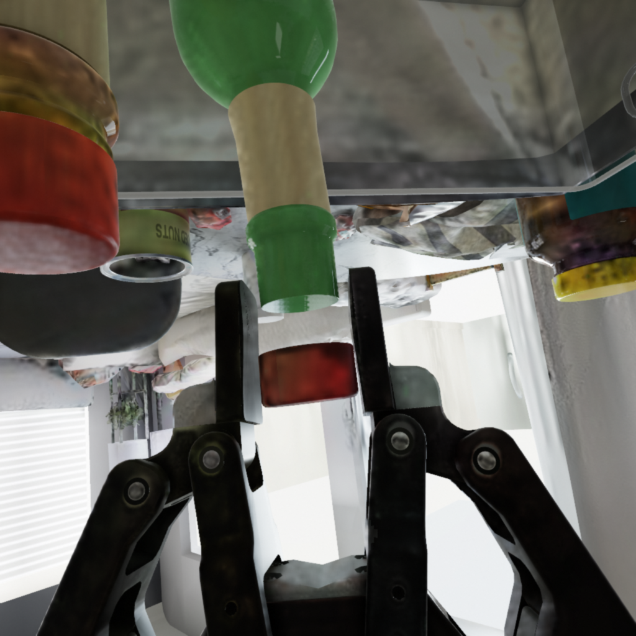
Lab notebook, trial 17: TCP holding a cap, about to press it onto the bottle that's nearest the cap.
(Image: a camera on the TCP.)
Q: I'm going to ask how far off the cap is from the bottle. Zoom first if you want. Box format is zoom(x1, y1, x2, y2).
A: zoom(220, 220, 430, 430)
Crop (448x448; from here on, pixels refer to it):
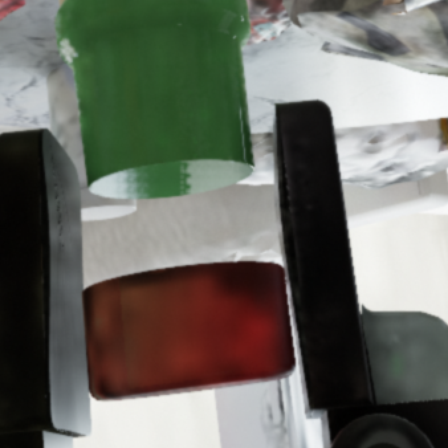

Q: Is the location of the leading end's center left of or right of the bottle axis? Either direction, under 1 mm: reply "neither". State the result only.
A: neither

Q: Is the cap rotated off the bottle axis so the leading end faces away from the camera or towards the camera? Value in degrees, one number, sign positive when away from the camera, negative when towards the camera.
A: 2

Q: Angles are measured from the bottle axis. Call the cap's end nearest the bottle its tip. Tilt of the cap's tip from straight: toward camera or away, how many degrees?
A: Away, 2°

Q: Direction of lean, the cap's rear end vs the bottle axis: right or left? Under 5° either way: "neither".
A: neither

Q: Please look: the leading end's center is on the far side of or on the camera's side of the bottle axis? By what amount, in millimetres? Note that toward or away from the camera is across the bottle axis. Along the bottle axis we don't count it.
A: camera's side, 4.0 mm

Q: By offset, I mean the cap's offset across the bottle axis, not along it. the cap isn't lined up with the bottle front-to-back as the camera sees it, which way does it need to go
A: back, away from the camera

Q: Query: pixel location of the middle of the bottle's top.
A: (172, 181)

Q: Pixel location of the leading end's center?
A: (183, 280)

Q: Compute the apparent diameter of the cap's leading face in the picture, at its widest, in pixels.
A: 203 px

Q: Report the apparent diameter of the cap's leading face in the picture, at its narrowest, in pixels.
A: 28 px

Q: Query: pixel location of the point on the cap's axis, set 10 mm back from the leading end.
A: (193, 364)

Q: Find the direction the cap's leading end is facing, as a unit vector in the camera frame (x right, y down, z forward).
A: [-0.12, -0.97, 0.21]

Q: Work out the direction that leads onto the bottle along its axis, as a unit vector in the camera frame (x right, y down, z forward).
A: [-0.12, -0.98, 0.18]

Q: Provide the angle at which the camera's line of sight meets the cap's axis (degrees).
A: 82°

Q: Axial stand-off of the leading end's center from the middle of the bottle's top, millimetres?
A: 13.2 mm

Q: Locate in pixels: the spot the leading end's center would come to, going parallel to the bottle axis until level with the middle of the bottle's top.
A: (171, 174)

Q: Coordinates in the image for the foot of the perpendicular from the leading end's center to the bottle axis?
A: (184, 284)
